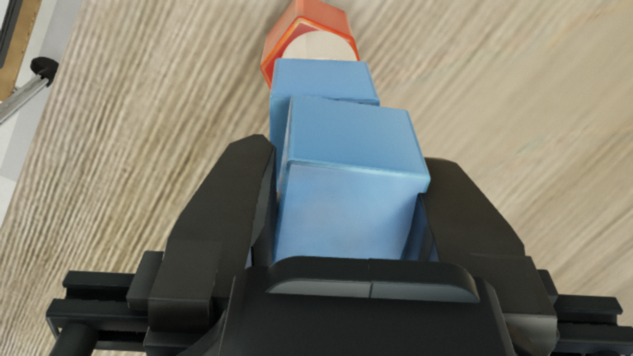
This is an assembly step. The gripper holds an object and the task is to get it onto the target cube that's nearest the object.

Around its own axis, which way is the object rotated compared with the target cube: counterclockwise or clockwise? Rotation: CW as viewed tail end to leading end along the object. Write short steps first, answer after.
Across its leading end, its midline runs from [283, 144] to [395, 159]
Matched to the target cube, that would run from [283, 150] to [396, 154]
So it's rolled about 6° clockwise
=> Clockwise
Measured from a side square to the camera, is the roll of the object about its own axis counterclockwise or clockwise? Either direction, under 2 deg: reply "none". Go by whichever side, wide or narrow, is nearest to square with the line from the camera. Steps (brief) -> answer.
Across its leading end, its midline runs from [283, 144] to [395, 159]
Square to the camera, that would run from [283, 157] to [397, 146]
So it's rolled about 15° clockwise
=> Clockwise
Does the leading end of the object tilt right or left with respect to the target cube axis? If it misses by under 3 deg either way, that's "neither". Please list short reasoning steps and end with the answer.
Leading end at [340, 152]
20 mm back along its center line: [344, 199]
If it were straight, that would be at [345, 194]
The difference has a component of 1.8 px left
At about 4.37 px/mm, that's 1.8 / 4.37 = 0.4 mm
Its tail end leans asin(0.4 / 20) = 1° that way, so its leading end points right
=> neither
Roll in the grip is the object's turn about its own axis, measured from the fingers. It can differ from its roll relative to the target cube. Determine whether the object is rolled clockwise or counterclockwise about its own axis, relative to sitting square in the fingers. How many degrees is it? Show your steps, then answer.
Across its leading end, its midline runs from [283, 144] to [395, 159]
Square in the fingers, that would run from [283, 150] to [396, 153]
So it's rolled about 7° clockwise
=> Clockwise, 7 deg
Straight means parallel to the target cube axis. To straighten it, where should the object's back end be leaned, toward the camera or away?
It should be leaned toward the camera.
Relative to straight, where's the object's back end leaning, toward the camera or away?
It's leaning away from the camera.
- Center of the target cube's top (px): [322, 147]
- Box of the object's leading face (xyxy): [277, 92, 410, 203]
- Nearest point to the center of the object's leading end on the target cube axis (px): [322, 154]
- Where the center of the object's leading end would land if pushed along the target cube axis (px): [339, 145]
